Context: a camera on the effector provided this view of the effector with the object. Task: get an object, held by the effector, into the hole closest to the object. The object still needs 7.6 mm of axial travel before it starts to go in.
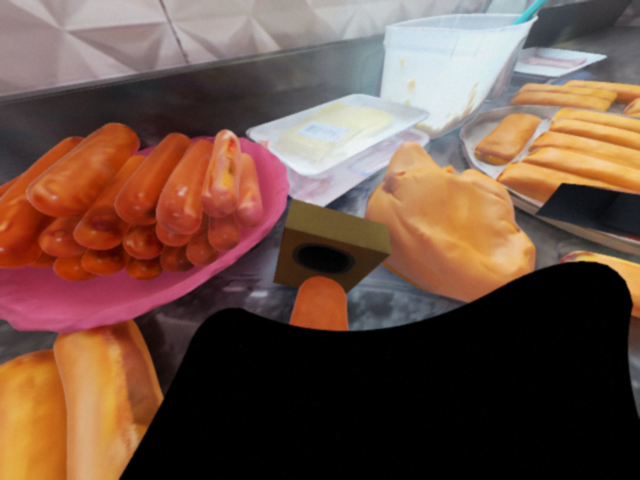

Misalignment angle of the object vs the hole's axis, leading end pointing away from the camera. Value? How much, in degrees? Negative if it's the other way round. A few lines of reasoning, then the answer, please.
If it were straight, the object would be seen about 64° from end-on
It's seen about 63° from end-on
Its back end leans 64 - 63 = 1° nearer to the camera, so its leading end points further from the camera
Final answer: 1
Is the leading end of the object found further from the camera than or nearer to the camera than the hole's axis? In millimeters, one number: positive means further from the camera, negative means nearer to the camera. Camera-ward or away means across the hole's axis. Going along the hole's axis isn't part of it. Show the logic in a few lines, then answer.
Leading end at [322, 279], hole at [323, 260]
Gap along the axis ≈ 7.6 mm
Pushed straight in, it lands at [323, 266]
Its miss has a component of 6.5 px further from the camera
Scale that way ≈ 0.92 px/mm
Offset = 6.5 / 0.92 = 7.1 mm
Final answer: 7.1
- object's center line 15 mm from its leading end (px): [320, 306]
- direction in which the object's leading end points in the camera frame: [0.09, -0.78, 0.62]
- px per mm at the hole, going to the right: 1.9
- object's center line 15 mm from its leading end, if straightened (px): [319, 306]
